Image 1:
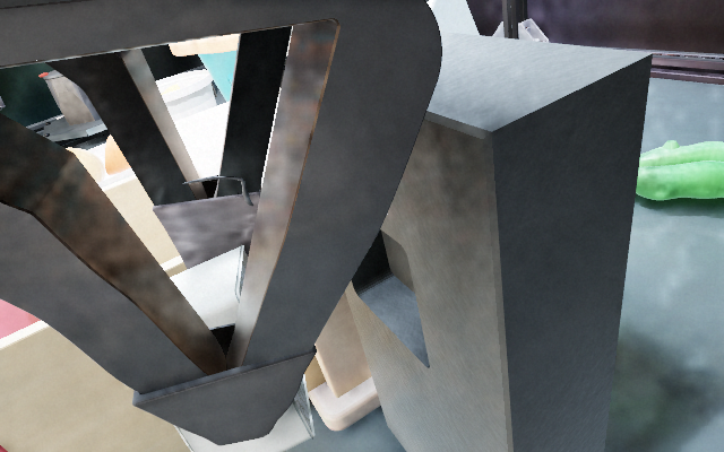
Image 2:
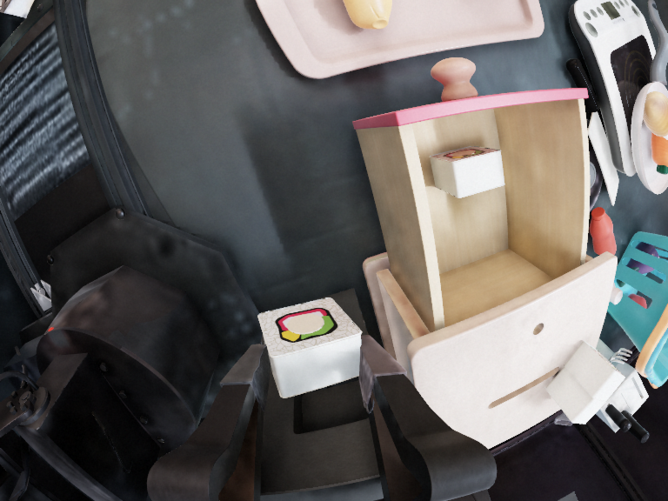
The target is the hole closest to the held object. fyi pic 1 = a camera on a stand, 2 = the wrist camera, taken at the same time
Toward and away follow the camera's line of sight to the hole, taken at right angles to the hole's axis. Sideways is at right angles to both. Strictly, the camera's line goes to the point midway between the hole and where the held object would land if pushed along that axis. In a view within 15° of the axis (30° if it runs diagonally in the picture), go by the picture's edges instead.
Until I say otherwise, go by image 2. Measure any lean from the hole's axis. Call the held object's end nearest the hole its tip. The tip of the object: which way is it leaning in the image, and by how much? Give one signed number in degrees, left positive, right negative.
13°
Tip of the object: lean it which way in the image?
Right
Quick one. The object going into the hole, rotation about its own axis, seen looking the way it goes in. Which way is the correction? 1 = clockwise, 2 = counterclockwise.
1
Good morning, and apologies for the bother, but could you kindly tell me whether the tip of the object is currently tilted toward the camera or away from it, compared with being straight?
Toward
